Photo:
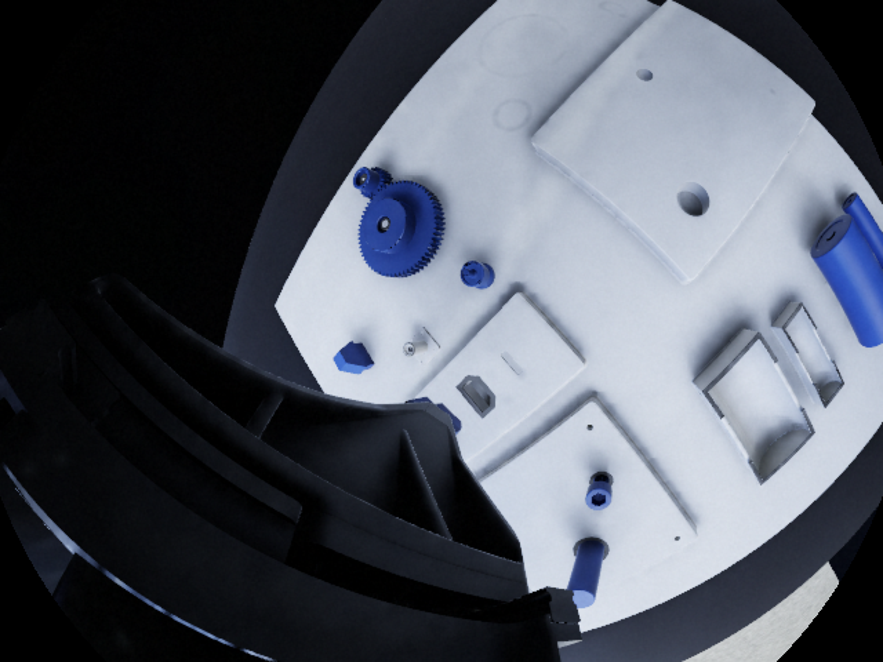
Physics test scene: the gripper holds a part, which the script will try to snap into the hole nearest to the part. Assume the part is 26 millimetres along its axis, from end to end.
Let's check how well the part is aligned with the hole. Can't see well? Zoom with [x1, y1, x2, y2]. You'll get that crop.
[400, 330, 540, 470]
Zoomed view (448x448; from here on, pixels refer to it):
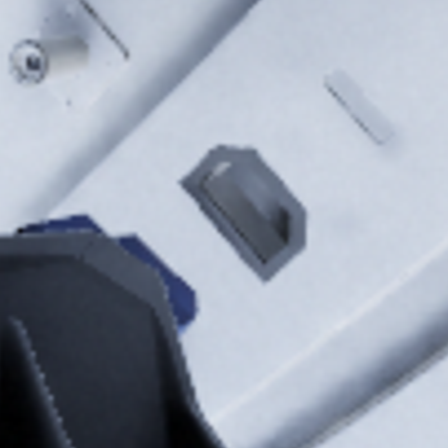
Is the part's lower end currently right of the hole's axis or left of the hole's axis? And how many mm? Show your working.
Leading end at [149, 282], hole at [248, 207]
Gap along the axis ≈ 35.6 mm
Pushed straight in, it lands at [249, 220]
Its miss has a component of 1.6 px right
Scale that way ≈ 5.43 px/mm
Offset = 1.6 / 5.43 = 0.3 mm
So: 0.3 mm right
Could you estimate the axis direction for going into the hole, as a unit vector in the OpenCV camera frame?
[0.49, -0.07, 0.87]
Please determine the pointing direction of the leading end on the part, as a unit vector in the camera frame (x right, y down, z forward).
[0.47, 0.06, 0.88]
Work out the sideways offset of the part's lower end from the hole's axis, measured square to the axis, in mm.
2.3
